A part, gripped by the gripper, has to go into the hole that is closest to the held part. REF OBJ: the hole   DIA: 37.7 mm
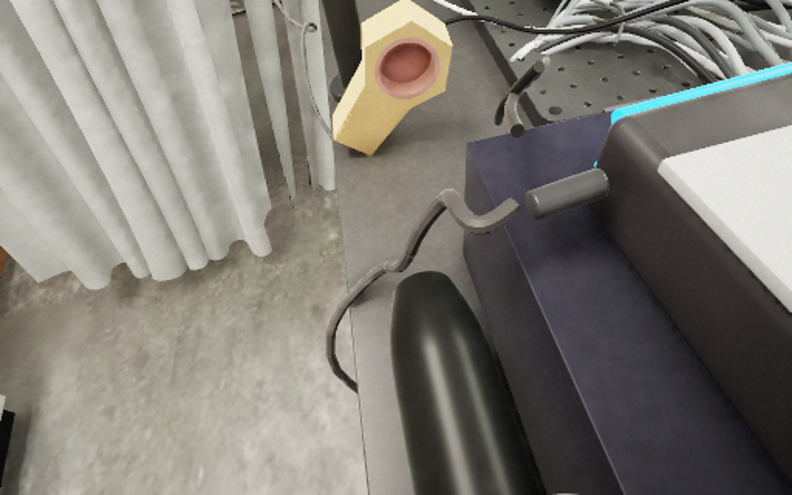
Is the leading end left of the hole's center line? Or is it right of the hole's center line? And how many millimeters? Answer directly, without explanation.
Left, 15.2 mm
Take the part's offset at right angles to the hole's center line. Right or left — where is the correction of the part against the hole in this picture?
Right
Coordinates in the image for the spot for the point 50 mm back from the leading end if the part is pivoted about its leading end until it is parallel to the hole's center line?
(442, 402)
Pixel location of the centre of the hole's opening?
(407, 70)
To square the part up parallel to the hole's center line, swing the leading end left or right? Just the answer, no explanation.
Right
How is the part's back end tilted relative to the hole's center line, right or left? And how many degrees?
Right, 4°
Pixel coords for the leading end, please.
(421, 285)
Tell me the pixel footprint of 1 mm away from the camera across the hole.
1.4
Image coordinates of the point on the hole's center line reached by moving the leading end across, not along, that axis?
(456, 282)
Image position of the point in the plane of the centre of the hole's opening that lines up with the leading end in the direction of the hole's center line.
(384, 70)
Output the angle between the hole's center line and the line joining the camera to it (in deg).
32°
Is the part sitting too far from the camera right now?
No
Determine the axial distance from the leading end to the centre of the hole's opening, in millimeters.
166.5 mm
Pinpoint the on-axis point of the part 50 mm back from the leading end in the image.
(450, 400)
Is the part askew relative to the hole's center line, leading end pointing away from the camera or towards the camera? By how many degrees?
Away, 1°
